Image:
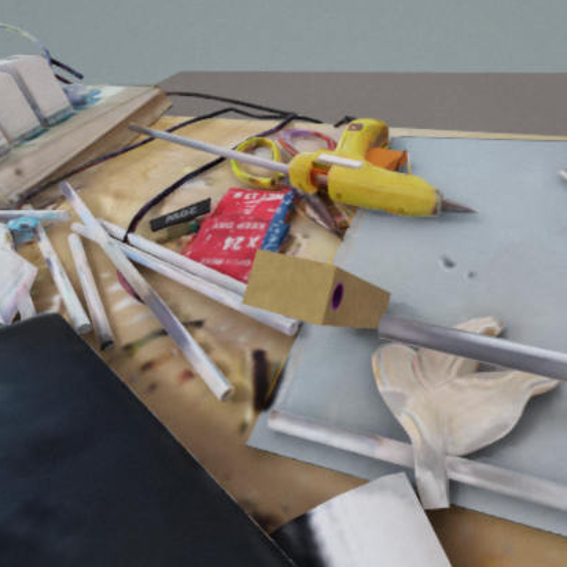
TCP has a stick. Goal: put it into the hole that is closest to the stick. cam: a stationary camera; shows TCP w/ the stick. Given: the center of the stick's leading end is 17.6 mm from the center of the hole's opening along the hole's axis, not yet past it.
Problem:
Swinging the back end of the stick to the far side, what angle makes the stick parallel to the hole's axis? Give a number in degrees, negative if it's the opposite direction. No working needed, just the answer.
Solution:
3

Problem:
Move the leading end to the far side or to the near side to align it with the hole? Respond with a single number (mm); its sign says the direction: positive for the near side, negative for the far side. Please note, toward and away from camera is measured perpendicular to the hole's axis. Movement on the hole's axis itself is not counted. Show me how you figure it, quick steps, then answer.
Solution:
Leading end at (381, 325), hole at (337, 296)
Gap along the axis ≈ 17.6 mm
Pushed straight in, it lands at (326, 311)
Its miss has a component of 7.3 px to the near side
Scale that way ≈ 1.14 px/mm
Offset = 7.3 / 1.14 = 6.4 mm
Answer: -6.4

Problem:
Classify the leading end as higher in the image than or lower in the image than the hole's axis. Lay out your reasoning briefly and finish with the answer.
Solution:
Leading end at (381, 325), hole at (337, 296)
Gap along the axis ≈ 17.6 mm
Pushed straight in, it lands at (326, 311)
Its miss has a component of 17.1 px toward the bottom of the picture
Scale that way ≈ 3.25 px/mm
Offset = 17.1 / 3.25 = 5.3 mm
Answer: lower

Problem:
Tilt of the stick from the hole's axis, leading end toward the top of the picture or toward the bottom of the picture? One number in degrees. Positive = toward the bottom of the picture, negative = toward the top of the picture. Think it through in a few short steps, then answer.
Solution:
Leading end at (381, 325)
30 mm back along its center line: (492, 350)
If it were straight, that would be at (491, 354)
The difference has a component of 4.5 px toward the top of the picture
At about 3.95 px/mm, that's 4.5 / 3.95 = 1.1 mm
Its back end leans asin(1.1 / 30) = 2° that way, so its leading end points toward the bottom of the picture
Answer: 2
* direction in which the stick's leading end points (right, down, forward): [-0.91, -0.14, 0.38]
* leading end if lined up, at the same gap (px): (390, 309)
